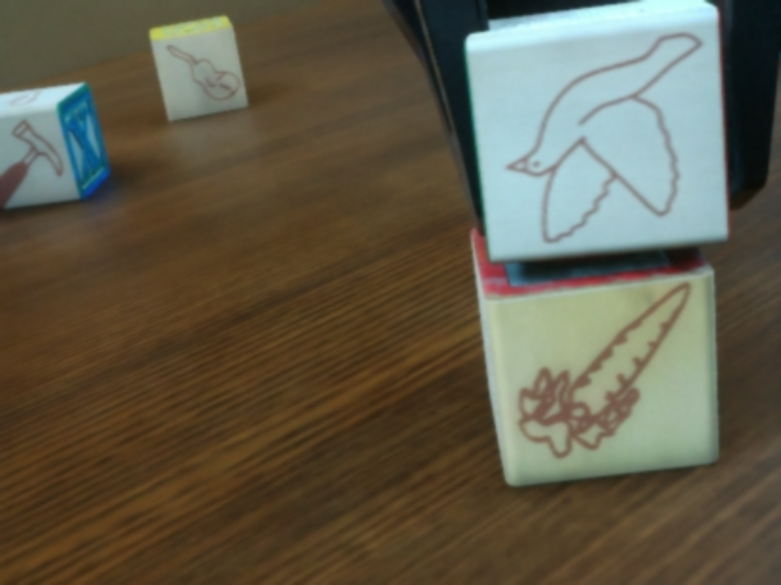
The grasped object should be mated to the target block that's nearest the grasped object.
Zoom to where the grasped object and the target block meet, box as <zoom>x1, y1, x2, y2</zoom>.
<zoom>311, 0, 781, 470</zoom>
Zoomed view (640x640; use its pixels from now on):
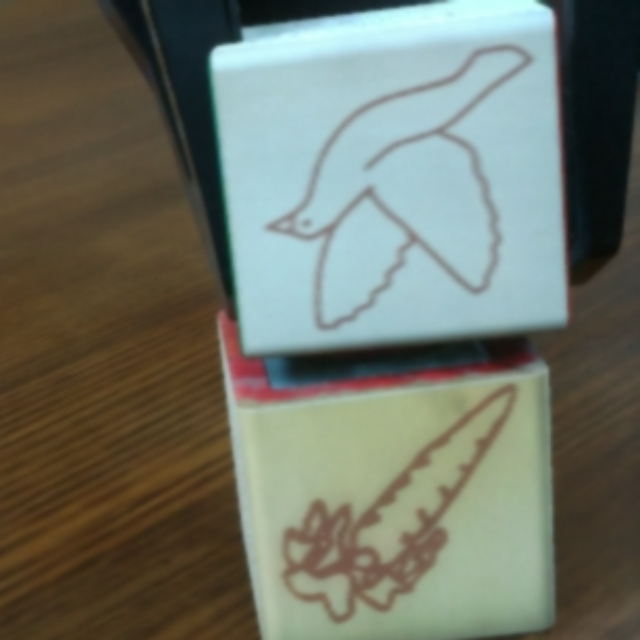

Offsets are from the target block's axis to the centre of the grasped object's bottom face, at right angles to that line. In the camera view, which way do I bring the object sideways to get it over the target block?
To the left

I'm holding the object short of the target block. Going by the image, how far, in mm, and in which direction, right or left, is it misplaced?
3.2 mm, right

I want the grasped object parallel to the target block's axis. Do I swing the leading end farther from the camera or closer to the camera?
Farther

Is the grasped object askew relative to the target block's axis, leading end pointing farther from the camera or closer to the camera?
Closer

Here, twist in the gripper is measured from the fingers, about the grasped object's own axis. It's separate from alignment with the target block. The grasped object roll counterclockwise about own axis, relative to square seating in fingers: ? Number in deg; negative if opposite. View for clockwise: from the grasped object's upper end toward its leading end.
-7

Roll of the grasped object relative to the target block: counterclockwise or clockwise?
Clockwise

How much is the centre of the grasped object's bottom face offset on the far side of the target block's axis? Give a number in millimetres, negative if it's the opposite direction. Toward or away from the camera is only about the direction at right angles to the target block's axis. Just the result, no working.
0.5

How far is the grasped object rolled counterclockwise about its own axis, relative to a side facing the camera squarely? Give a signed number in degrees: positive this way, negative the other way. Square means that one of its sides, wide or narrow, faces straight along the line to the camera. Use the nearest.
1

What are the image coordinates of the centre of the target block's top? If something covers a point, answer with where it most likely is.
(368, 334)

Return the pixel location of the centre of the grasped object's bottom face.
(398, 311)

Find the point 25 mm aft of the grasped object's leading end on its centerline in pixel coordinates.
(378, 66)

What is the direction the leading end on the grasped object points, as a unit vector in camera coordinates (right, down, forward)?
[0.13, 0.95, 0.29]

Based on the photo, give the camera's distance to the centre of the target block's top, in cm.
15.6 cm

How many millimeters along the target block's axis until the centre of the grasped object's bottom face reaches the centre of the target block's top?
2.1 mm

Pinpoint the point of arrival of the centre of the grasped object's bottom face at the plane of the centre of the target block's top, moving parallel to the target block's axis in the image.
(399, 330)
